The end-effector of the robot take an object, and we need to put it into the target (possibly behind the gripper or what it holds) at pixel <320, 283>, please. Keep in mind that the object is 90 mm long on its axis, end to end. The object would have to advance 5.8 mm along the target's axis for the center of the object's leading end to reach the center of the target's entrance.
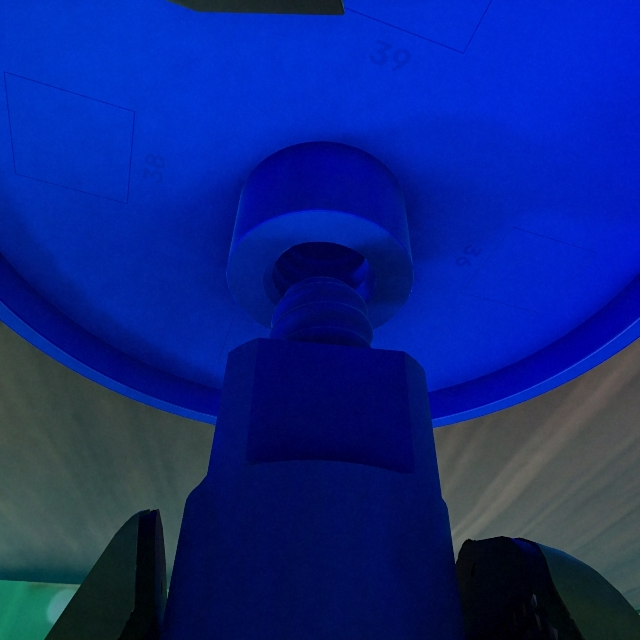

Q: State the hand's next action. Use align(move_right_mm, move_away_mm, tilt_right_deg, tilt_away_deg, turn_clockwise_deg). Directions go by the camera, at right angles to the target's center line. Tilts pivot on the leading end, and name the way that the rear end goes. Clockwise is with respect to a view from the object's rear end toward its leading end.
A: align(-0.4, 0.0, 0, 1, 0)
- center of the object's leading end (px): (321, 301)
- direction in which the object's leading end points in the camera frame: [0.02, -0.76, 0.65]
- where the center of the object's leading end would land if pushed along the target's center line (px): (322, 283)
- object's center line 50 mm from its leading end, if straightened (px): (315, 525)
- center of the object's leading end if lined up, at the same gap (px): (319, 301)
